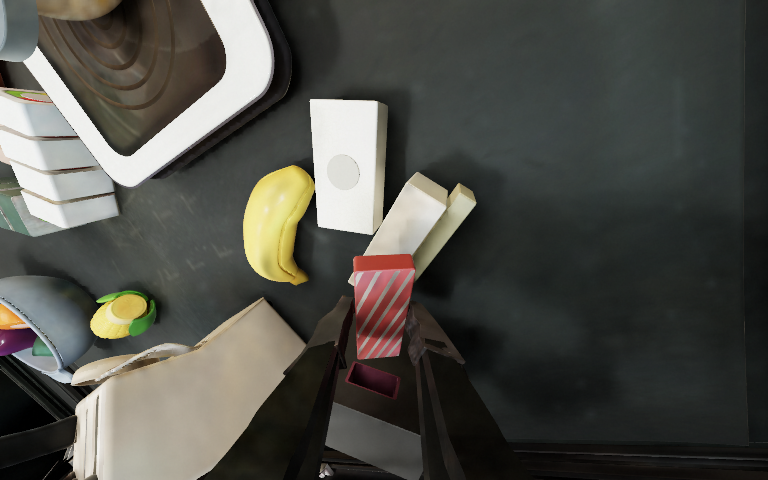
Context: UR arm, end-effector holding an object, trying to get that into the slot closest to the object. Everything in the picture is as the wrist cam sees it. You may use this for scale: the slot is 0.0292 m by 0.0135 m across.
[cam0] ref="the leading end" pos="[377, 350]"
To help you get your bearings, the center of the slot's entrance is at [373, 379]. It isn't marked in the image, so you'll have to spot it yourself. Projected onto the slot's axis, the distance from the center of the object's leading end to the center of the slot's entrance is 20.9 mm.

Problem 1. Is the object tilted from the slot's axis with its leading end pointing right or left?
Right
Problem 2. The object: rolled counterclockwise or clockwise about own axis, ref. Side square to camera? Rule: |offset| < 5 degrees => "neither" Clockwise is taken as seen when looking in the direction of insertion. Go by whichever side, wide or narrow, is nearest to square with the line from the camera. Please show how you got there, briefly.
Across its leading end, its midline runs from [357, 352] to [398, 348]
Square to the camera, that would run from [357, 348] to [398, 352]
So it's rolled about 10° counterclockwise
=> Counterclockwise
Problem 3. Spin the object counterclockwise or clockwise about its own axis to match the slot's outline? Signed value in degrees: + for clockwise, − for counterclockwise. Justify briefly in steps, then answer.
Across its leading end, its midline runs from [357, 352] to [398, 348]
Matched to the slot, that would run from [358, 344] to [397, 356]
So it's rolled about 23° counterclockwise
=> +23
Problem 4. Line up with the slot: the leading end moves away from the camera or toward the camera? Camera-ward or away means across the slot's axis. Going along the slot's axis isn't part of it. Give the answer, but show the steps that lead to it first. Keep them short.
Leading end at [377, 350], slot at [373, 379]
Gap along the axis ≈ 20.9 mm
Pushed straight in, it lands at [373, 372]
Its miss has a component of 6.2 px away from the camera
Scale that way ≈ 1.48 px/mm
Offset = 6.2 / 1.48 = 4.2 mm
=> Toward
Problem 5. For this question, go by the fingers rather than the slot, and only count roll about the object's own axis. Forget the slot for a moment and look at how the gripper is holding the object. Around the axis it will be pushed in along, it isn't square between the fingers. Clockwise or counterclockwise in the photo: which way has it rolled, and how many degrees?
counterclockwise, 8 degrees
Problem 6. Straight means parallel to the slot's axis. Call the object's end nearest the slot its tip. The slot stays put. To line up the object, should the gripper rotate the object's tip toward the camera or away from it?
Rotate the tip 14° toward the camera.
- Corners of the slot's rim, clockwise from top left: [355, 362], [398, 377], [393, 398], [347, 381]
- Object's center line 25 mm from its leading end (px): [379, 328]
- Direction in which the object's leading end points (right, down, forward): [-0.05, 0.77, 0.64]
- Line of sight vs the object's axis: 26 degrees
